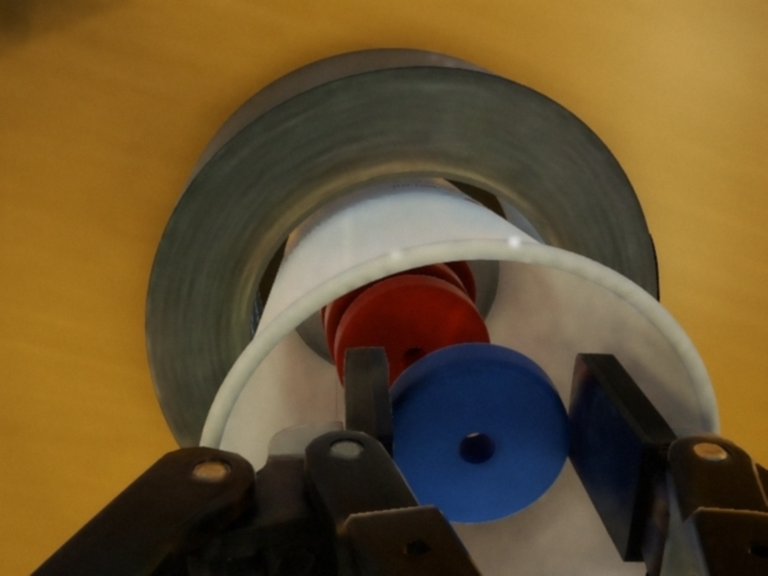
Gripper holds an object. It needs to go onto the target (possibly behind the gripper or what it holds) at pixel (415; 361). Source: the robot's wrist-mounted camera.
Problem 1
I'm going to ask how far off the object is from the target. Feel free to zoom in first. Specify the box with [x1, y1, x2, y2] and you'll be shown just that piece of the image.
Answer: [260, 160, 640, 540]
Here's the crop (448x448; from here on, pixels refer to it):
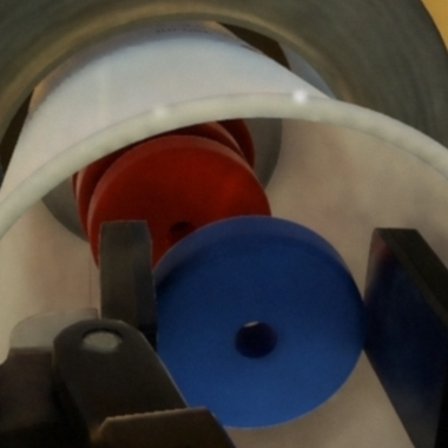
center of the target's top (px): [183, 237]
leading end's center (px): [247, 308]
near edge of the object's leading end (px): [213, 218]
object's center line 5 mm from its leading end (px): [251, 324]
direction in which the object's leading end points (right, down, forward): [-0.05, -0.39, 0.92]
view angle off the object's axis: 33°
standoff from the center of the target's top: 31 mm
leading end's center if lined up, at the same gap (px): [211, 318]
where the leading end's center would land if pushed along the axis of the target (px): [213, 228]
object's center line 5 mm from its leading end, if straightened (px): [253, 323]

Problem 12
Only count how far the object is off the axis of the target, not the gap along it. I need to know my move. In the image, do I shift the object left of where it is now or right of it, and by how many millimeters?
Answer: Left of it, 6 mm

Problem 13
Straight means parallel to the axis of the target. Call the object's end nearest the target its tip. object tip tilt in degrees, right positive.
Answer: 4
